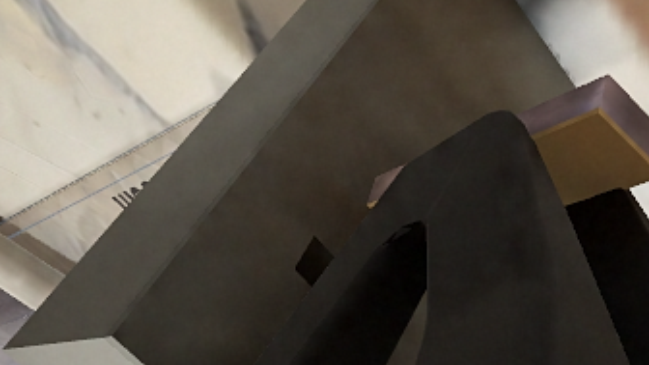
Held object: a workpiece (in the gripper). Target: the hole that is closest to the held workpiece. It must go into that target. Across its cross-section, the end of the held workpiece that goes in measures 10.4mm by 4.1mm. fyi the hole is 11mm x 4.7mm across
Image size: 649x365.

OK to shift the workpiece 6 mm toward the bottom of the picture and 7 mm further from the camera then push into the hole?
No. That move goes the wrong way. Tilt the workpiece's tail end 6° toward the bottom of the picture, pivoting on its leading end. Twist it 8° clockwise, as seen from its tail end. Shift the workpiece 6 mm toward the bottom of the picture and 7 mm nearer to the camera. Then guide it straight in.
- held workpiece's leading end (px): (396, 219)
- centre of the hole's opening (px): (335, 284)
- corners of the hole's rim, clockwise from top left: (314, 235), (375, 301), (356, 333), (292, 267)
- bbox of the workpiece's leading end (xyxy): [357, 179, 432, 259]
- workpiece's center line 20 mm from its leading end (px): (525, 172)
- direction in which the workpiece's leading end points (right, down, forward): [-0.70, 0.26, 0.66]
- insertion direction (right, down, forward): [-0.73, 0.16, 0.67]
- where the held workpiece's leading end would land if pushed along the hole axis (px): (373, 224)
